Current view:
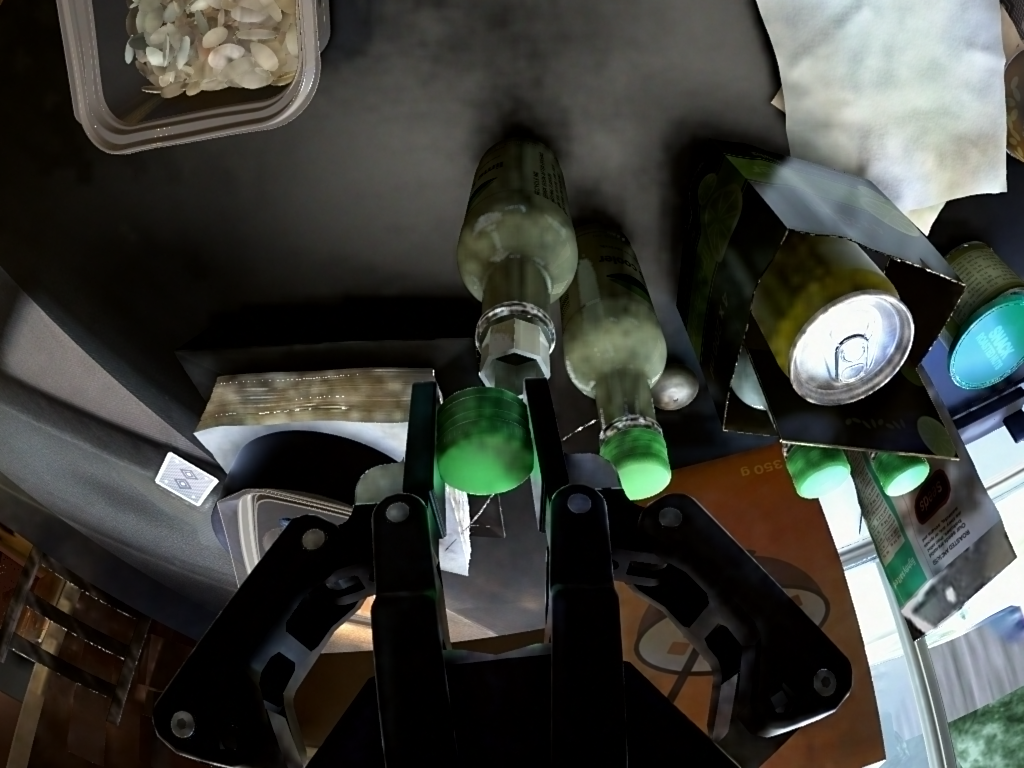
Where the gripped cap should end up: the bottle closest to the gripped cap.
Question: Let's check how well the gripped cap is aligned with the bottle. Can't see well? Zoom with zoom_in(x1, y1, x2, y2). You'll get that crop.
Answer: zoom_in(390, 280, 600, 490)
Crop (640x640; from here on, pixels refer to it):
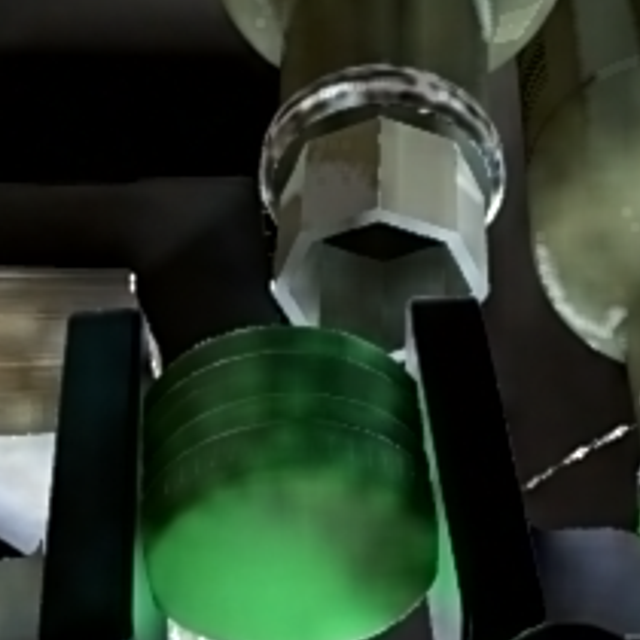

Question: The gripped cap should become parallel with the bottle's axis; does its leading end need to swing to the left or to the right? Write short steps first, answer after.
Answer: Leading end at (282, 419)
10 mm back along its center line: (286, 506)
If it were straight, that would be at (275, 507)
The difference has a component of 11.5 px to the right
At about 11.94 px/mm, that's 11.5 / 11.94 = 1.0 mm
Its back end leans asin(1.0 / 10) = 6° that way, so its leading end points to the left
So: Right

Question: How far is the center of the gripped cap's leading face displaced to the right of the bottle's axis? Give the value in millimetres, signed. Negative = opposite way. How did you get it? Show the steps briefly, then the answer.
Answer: Leading end at (282, 419), bottle at (380, 290)
Gap along the axis ≈ 17.0 mm
Pushed straight on, it lands at (292, 287)
Its miss has a component of 88.0 px to the left
Scale that way ≈ 10.46 px/mm
Offset = 88.0 / 10.46 = 8.4 mm
So: -8.4
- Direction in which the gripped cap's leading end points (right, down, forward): [-0.08, -0.68, 0.73]
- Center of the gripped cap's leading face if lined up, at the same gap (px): (377, 422)
